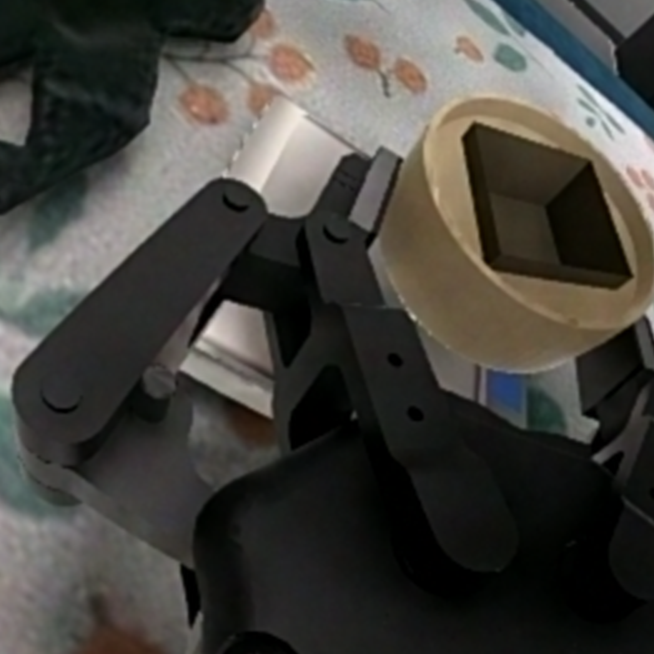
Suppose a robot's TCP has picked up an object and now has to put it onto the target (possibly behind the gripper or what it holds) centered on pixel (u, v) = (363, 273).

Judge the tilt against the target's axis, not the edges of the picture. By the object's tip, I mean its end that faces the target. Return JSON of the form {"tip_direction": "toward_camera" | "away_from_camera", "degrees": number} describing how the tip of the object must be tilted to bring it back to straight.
{"tip_direction": "toward_camera", "degrees": 6}

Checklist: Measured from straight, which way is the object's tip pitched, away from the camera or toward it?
The tip is pitched 6° away from the camera.

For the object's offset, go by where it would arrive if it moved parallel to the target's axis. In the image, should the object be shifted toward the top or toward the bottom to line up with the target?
Toward the top

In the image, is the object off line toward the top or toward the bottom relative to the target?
Toward the bottom

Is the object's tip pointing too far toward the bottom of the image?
Yes

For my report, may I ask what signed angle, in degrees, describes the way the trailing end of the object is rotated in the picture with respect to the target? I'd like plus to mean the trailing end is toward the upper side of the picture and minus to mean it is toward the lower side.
+6°

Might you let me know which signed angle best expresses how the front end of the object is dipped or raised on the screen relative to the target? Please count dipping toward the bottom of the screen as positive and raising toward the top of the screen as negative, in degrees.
+6°
